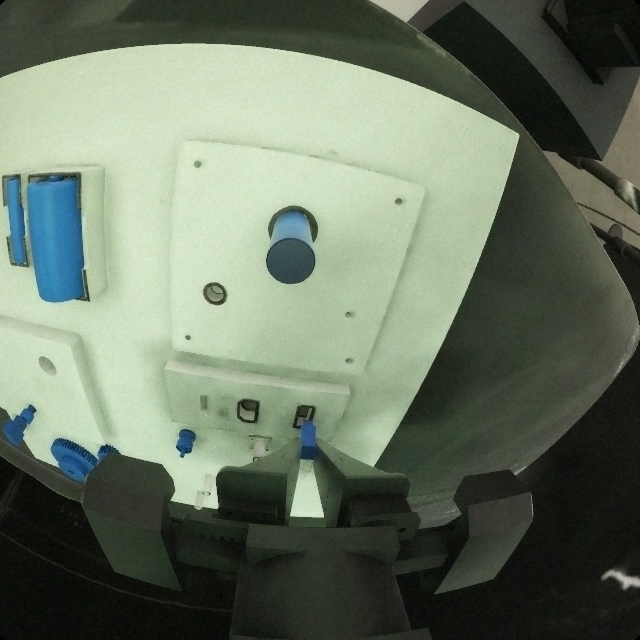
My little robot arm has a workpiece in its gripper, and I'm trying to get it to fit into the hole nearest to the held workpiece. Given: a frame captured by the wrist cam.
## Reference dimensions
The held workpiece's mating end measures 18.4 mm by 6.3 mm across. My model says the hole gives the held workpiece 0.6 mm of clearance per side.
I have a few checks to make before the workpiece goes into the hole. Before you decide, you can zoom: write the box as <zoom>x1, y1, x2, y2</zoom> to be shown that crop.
<zoom>250, 380, 350, 480</zoom>
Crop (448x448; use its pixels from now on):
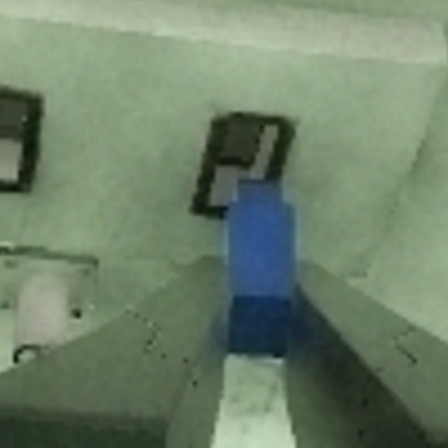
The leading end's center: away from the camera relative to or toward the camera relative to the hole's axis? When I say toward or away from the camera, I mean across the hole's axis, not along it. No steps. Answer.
away
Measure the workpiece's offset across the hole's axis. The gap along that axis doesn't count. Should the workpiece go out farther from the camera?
No
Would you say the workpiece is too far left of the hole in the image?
No
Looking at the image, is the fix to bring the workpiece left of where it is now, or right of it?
The fix is to bring it left.
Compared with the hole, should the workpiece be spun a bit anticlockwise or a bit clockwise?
clockwise
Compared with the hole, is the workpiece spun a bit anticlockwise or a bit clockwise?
anticlockwise
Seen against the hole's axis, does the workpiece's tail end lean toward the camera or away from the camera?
toward
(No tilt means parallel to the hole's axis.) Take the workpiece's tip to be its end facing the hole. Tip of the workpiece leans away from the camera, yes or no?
Yes
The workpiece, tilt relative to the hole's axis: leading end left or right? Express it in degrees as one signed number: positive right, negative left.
0.1
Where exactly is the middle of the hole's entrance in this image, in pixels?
(242, 168)
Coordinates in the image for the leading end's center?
(253, 233)
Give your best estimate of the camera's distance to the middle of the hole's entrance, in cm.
20.6 cm
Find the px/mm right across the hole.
6.9
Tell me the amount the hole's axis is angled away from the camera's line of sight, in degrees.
48.9 degrees
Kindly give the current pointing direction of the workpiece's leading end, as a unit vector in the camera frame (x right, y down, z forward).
[-0.07, -0.13, 0.99]
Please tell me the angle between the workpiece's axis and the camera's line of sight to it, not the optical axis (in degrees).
28.3 degrees
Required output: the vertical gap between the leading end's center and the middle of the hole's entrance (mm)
4.5 mm
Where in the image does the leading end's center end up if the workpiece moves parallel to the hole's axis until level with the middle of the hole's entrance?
(252, 210)
